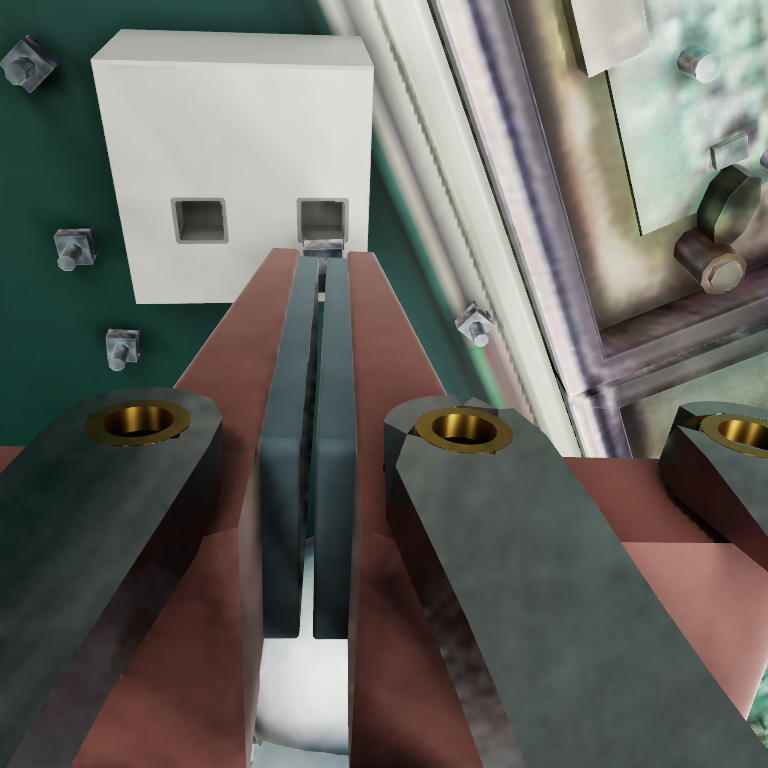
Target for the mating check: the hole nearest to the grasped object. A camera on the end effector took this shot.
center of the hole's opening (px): (322, 221)
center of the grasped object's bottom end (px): (325, 252)
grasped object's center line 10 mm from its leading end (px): (322, 281)
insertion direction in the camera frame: [-0.11, -0.59, 0.80]
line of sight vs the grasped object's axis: 26°
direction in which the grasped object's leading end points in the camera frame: [-0.02, -0.59, 0.81]
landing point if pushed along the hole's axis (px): (323, 233)
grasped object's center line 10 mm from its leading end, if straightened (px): (328, 282)
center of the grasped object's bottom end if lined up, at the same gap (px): (324, 240)

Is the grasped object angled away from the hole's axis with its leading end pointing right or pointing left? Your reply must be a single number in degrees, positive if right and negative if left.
5

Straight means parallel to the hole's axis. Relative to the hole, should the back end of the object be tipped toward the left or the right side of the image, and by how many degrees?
Toward the right side, 5 degrees

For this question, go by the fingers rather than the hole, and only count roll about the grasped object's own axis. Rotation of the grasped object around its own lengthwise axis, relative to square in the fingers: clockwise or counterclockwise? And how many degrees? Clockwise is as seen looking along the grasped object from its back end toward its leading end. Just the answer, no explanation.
counterclockwise, 5°

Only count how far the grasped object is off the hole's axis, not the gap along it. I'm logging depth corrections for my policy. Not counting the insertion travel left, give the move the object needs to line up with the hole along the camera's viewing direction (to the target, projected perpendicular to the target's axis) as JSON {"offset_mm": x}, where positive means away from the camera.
{"offset_mm": -2}

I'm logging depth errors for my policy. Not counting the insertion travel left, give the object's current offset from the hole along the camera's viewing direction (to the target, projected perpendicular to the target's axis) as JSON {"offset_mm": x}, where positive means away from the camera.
{"offset_mm": 2}

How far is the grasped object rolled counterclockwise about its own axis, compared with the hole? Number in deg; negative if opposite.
4

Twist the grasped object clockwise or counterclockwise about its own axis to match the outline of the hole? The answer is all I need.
clockwise
